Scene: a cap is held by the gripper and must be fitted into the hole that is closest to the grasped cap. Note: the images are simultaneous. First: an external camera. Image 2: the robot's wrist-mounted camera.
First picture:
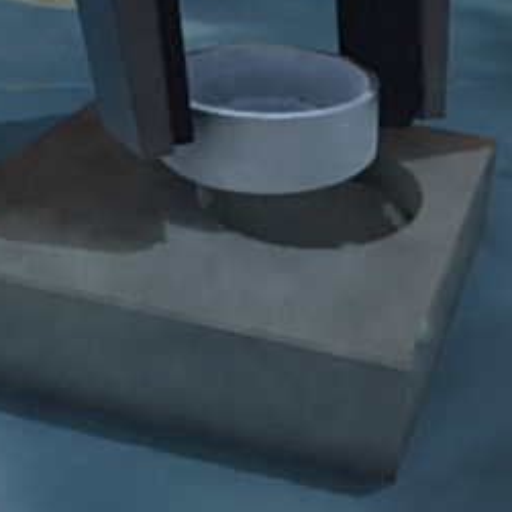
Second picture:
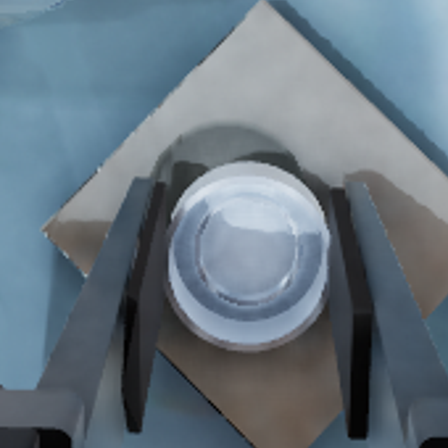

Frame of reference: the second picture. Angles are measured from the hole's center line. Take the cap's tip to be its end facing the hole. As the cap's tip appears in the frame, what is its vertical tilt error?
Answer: Tip tilted up

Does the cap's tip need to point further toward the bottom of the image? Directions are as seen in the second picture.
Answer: Yes

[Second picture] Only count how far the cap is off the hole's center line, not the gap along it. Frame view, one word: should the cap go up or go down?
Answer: up

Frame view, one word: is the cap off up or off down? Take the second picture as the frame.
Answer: down

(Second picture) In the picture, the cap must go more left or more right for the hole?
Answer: More left

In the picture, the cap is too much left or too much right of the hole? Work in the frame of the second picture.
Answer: Too much right
